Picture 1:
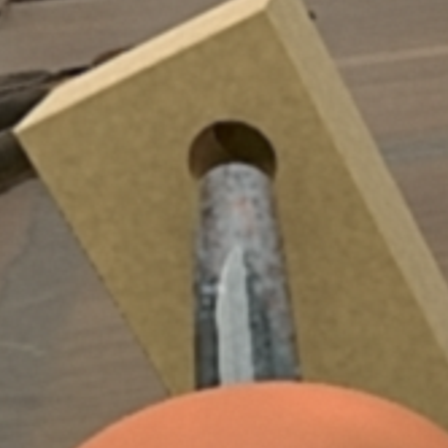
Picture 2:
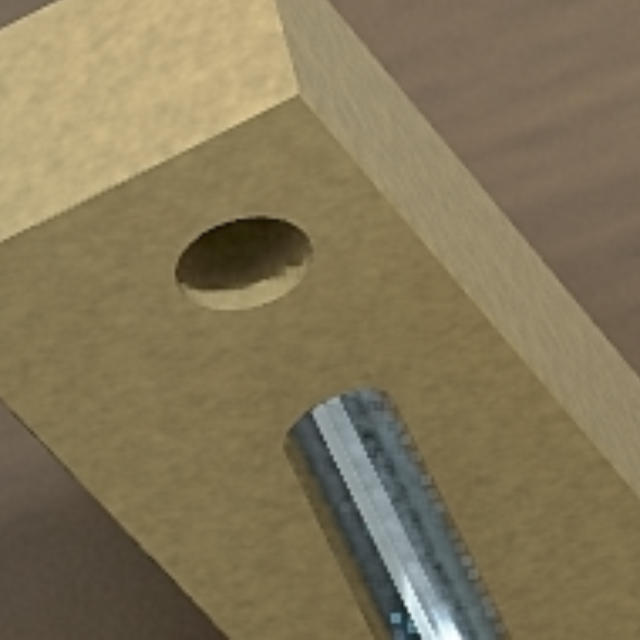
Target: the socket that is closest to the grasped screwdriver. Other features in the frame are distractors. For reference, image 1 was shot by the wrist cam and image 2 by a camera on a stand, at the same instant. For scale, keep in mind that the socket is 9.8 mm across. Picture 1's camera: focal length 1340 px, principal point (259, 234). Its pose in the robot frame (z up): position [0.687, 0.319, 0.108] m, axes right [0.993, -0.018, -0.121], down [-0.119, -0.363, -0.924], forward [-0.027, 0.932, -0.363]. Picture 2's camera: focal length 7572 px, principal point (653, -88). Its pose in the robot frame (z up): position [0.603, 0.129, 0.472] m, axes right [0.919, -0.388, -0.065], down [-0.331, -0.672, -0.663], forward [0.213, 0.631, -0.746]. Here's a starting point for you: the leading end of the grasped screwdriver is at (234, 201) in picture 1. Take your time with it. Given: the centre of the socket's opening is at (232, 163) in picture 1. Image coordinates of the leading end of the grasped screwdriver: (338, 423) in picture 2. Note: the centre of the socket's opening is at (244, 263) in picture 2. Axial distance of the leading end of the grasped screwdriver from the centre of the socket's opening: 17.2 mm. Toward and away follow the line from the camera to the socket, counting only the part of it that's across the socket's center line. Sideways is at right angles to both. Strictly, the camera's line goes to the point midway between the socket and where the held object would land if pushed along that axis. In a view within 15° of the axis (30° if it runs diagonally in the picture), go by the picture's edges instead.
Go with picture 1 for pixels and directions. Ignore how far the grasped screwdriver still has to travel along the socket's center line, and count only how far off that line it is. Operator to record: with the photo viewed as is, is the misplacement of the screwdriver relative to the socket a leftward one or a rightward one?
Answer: Rightward
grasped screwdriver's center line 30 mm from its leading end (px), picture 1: (249, 391)
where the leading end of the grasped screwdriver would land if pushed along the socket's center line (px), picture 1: (260, 144)
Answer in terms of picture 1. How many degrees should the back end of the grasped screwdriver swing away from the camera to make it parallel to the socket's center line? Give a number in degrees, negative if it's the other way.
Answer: -3
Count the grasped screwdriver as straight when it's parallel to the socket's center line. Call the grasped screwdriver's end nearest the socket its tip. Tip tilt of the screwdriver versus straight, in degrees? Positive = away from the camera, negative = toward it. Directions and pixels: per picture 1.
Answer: -3°
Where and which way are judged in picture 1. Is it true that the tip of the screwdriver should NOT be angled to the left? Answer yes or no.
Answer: yes
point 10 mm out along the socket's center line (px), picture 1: (216, 195)
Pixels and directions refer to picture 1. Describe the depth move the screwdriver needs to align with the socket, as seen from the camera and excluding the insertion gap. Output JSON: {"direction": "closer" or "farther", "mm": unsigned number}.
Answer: {"direction": "farther", "mm": 3}
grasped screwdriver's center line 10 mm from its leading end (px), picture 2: (396, 541)
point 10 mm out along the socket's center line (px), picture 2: (272, 372)
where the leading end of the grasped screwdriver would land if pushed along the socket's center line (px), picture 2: (288, 236)
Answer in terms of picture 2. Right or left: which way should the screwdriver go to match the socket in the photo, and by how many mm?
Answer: Left, 3 mm
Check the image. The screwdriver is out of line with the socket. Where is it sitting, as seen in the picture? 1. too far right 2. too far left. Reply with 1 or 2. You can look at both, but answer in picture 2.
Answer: 1
